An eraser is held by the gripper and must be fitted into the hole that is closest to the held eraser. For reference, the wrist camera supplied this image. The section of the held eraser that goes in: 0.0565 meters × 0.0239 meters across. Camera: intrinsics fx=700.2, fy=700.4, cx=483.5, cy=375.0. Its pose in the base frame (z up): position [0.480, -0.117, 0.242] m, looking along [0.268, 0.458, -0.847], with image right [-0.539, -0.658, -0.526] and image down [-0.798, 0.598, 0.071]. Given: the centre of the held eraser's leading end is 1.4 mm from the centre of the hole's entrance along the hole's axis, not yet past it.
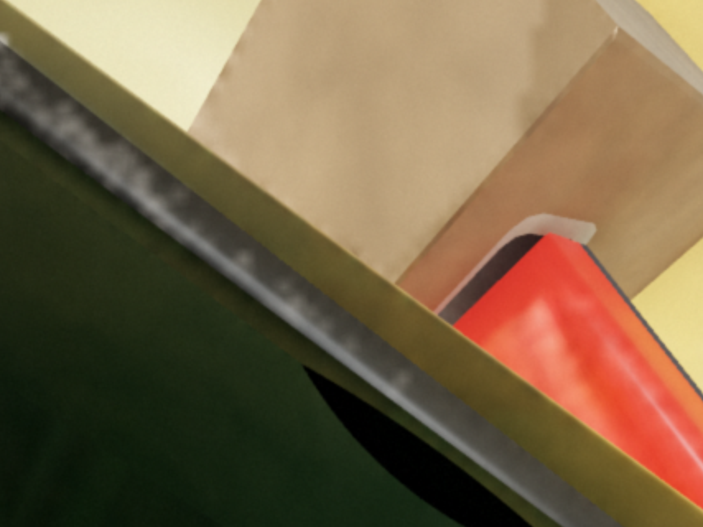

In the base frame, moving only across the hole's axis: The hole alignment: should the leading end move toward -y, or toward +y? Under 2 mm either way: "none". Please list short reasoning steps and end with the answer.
Move to the right ≈ -3.2 mm, along [0.00, -0.88, -0.47]
Move away from the viewer ≈ 0.6 mm, along [0.00, 0.47, -0.88]
y: -3.2 × -0.88 + 0.6 × 0.47 = 3.1 mm
Final answer: +y

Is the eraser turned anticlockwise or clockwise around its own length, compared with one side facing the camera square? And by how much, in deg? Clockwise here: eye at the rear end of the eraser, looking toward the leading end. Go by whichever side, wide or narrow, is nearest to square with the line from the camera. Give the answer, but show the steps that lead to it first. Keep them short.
Across its leading end, its midline runs from (390, 411) to (566, 235)
Square to the camera, that would run from (359, 405) to (583, 255)
So it's rolled about 26° anticlockwise
Final answer: 26° anticlockwise

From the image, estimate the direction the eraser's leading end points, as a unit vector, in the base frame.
[1.00, 0.03, -0.07]

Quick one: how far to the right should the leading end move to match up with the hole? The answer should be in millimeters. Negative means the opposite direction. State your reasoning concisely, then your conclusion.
Leading end at (471, 330), hole at (455, 334)
Gap along the axis ≈ 1.4 mm
Pushed straight in, it lands at (467, 325)
Its miss has a component of 15.0 px to the right
Scale that way ≈ 4.76 px/mm
Offset = 15.0 / 4.76 = 3.2 mm
Final answer: -3.2

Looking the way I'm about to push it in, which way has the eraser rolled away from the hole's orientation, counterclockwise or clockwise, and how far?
Clockwise, 3°.

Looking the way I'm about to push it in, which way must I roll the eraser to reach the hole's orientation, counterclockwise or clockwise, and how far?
Counterclockwise, 3°.

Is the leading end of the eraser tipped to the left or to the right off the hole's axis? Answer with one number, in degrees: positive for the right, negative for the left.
1

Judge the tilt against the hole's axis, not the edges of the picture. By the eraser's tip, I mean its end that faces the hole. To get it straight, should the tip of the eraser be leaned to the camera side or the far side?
Lean it 4° to the camera side.

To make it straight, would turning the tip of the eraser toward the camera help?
Yes

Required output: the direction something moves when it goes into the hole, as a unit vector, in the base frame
[1.00, 0.00, 0.00]
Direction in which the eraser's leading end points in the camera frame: [-0.52, -0.79, 0.34]
